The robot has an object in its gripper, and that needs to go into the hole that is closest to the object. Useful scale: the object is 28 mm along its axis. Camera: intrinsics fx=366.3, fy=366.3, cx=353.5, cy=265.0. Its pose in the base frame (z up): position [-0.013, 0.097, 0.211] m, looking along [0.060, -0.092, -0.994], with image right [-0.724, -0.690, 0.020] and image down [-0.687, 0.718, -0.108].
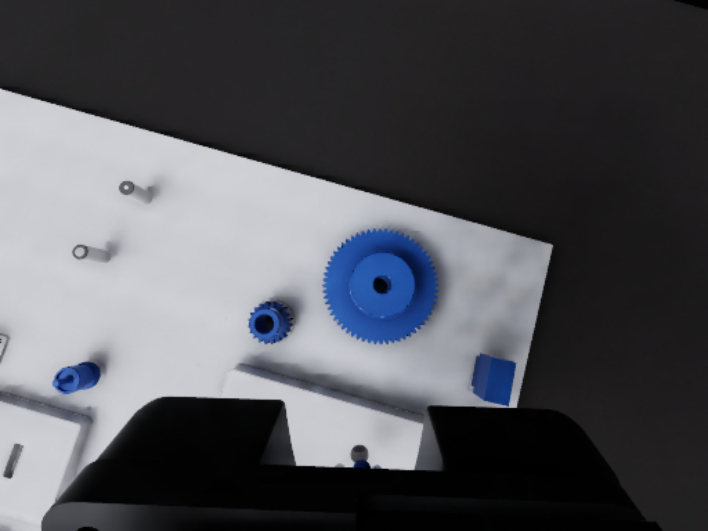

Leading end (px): [361, 468]
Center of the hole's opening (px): [359, 454]
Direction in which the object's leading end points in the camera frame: [0.08, 0.24, 0.97]
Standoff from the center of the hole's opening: 15.9 mm
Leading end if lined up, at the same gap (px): [360, 468]
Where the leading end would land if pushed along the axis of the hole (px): [360, 454]

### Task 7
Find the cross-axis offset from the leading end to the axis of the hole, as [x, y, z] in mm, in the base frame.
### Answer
[0.3, 0.2, 0.0]

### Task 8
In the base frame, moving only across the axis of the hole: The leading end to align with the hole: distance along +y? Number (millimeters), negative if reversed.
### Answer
0.2

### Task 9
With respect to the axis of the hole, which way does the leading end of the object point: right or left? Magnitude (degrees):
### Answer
Can't tell exactly from this view: somewhere between 34° left and 16° right. A closer look or another angle would help.

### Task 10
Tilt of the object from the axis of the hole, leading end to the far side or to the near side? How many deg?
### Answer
Can't tell exactly from this view: probably between 28° to the near side and 21° to the far side. I'd look again from closer, or from another side.

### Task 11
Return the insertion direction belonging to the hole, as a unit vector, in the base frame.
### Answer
[0.00, 0.00, -1.00]

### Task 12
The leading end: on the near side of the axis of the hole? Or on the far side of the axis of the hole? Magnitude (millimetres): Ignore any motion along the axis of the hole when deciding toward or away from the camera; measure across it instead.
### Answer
Far side, 0.1 mm

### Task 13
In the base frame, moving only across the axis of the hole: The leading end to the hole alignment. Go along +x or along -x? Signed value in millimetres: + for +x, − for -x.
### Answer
0.3
